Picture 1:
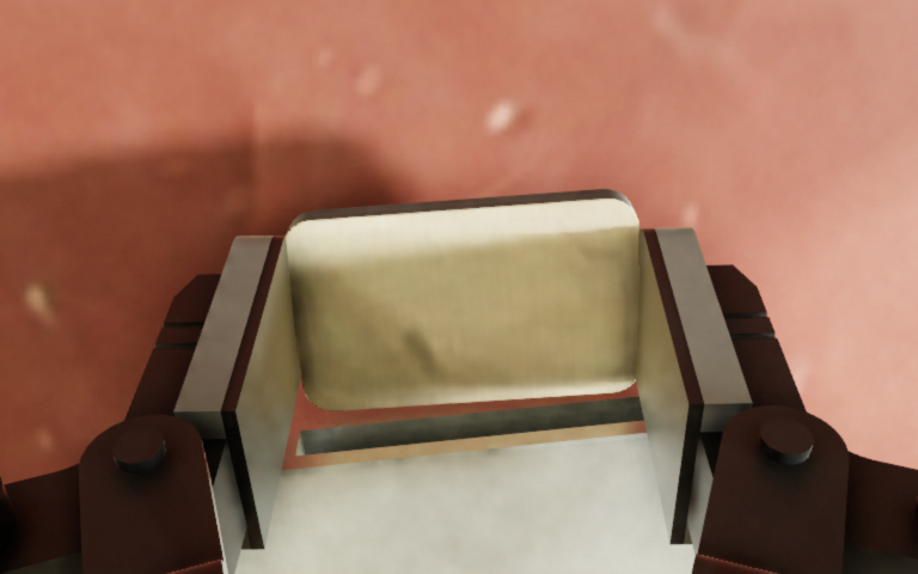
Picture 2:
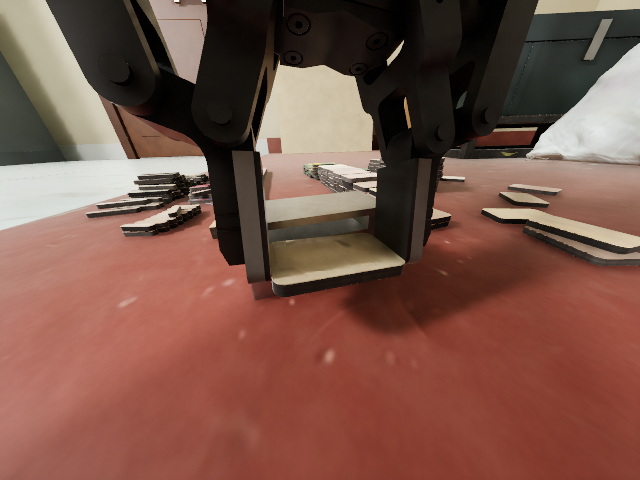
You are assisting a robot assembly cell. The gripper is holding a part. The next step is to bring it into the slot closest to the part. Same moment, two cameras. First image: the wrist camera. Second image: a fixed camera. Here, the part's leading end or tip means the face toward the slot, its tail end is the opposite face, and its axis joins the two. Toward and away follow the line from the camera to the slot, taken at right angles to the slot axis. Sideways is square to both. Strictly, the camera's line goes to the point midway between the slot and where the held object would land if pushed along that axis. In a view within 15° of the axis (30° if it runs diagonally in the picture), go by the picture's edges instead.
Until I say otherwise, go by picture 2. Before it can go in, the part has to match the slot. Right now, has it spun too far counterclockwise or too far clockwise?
clockwise
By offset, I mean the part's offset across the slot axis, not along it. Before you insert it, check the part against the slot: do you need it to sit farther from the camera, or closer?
Closer
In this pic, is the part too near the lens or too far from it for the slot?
Too far
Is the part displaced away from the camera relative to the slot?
Yes
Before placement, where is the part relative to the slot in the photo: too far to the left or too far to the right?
It's too far to the left.
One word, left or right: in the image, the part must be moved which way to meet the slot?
right
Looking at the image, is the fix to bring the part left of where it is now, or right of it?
The fix is to bring it right.
